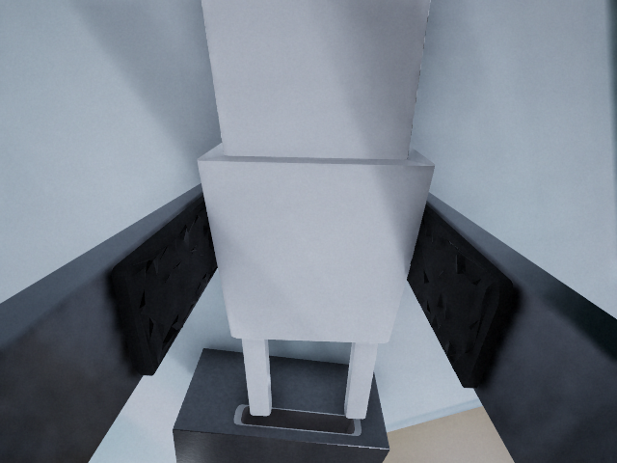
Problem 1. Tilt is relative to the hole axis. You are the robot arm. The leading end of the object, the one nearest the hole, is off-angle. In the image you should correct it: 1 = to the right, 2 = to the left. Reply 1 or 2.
2
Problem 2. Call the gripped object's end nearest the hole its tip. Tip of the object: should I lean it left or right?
Left.
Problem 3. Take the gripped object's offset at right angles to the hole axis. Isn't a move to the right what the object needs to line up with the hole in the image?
No
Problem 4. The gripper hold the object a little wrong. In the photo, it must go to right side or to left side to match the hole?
Left side
